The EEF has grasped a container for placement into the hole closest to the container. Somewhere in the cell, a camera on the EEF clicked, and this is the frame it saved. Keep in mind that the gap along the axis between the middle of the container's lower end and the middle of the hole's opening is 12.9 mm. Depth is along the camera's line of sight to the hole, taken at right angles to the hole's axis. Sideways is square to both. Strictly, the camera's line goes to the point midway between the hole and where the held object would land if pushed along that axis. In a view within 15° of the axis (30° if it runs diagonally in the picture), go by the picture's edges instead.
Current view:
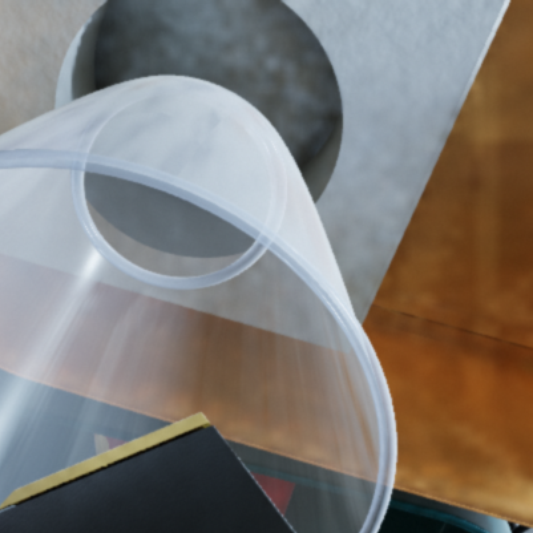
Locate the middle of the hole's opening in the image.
(194, 130)

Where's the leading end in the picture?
(177, 189)

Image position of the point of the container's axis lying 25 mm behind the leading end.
(159, 235)

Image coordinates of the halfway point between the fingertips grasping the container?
(201, 480)

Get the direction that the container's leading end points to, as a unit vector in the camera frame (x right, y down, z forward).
[0.18, -0.56, 0.81]

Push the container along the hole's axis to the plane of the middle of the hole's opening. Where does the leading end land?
(187, 166)

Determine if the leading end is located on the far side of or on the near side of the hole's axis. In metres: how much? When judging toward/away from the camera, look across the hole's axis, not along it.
0.009 m to the far side

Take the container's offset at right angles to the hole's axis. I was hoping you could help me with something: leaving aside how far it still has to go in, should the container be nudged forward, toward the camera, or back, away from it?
forward

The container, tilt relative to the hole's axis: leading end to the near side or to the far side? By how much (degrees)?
4° to the far side

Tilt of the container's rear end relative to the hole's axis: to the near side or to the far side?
near side

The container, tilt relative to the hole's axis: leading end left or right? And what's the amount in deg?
1° left
